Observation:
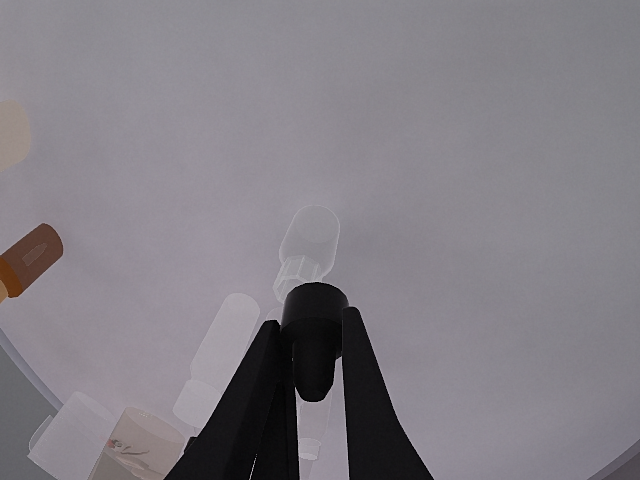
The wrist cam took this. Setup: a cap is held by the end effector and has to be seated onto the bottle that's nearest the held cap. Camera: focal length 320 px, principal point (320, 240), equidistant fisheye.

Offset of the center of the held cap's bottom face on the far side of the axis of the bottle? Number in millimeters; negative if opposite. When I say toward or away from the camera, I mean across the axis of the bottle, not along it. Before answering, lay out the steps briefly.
Leading end at (316, 306), bottle at (294, 292)
Gap along the axis ≈ 6.5 mm
Pushed straight on, it lands at (319, 291)
Its miss has a component of 7.5 px nearer to the camera
Scale that way ≈ 2.47 px/mm
Offset = 7.5 / 2.47 = 3.0 mm
Final answer: -3.0

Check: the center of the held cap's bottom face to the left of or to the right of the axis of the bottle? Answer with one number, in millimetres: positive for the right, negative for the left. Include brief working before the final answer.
Leading end at (316, 306), bottle at (294, 292)
Gap along the axis ≈ 6.5 mm
Pushed straight on, it lands at (319, 291)
Its miss has a component of 24.2 px to the right
Scale that way ≈ 3.33 px/mm
Offset = 24.2 / 3.33 = 7.3 mm
Final answer: 7.3

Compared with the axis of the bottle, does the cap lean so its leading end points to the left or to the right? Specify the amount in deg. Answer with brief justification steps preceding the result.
Leading end at (316, 306)
20 mm back along its center line: (312, 363)
If it were straight, that would be at (304, 362)
The difference has a component of 8.7 px to the right
At about 4.21 px/mm, that's 8.7 / 4.21 = 2.1 mm
Its tail end leans asin(2.1 / 20) = 6° that way, so its leading end points to the left
Final answer: 6 deg left
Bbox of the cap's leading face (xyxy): [284, 282, 349, 328]
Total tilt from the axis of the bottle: 6 deg
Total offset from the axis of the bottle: 7.9 mm
